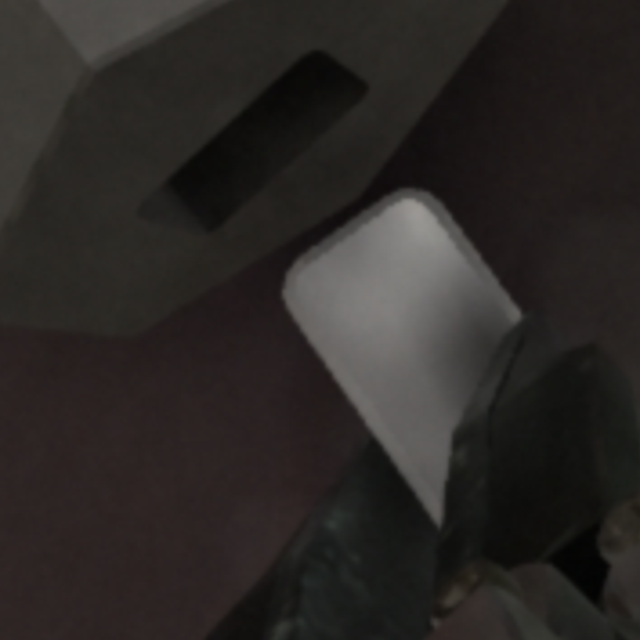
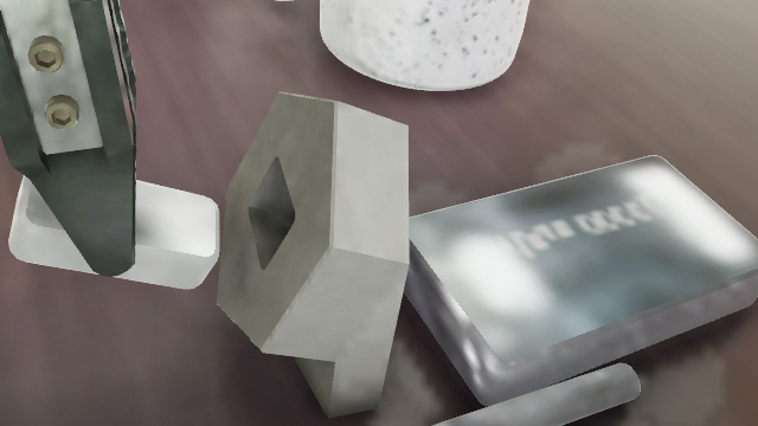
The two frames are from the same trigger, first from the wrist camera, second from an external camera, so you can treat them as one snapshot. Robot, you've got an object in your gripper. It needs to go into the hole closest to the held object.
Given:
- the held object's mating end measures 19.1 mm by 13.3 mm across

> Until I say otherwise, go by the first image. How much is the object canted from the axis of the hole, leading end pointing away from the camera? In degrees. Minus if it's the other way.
-3
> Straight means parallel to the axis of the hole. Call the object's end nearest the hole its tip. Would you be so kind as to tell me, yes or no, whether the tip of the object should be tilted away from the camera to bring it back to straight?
Yes
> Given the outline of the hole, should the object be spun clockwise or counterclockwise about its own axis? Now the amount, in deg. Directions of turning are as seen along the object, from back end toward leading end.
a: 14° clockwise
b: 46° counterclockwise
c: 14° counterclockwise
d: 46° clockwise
c
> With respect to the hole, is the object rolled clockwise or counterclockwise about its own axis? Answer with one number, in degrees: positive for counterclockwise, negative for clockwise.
-14
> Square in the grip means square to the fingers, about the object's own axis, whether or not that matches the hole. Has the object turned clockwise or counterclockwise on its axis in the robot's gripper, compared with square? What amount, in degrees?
21° clockwise
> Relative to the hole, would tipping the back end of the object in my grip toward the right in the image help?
Yes
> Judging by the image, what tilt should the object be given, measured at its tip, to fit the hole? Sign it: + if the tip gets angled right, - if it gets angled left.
-3°
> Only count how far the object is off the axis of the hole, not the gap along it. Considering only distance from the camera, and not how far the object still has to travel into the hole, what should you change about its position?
Move it closer to the camera
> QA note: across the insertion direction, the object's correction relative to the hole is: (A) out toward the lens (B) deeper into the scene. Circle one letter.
A
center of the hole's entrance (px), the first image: (256, 148)
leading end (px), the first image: (348, 237)
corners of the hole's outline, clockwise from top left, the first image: (127, 215), (315, 44), (374, 88), (207, 238)
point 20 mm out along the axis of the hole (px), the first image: (381, 307)
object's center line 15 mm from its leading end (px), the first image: (430, 351)
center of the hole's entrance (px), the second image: (269, 212)
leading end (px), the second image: (211, 246)
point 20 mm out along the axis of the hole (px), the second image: (186, 191)
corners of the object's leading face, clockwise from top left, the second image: (222, 201), (221, 261), (201, 290), (203, 232)
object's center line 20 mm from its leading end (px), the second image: (124, 228)
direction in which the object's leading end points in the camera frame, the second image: [0.86, 0.22, 0.47]
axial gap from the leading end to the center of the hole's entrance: 8.2 mm
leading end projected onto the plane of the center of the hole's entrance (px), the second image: (244, 252)
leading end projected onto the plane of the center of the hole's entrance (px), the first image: (302, 178)
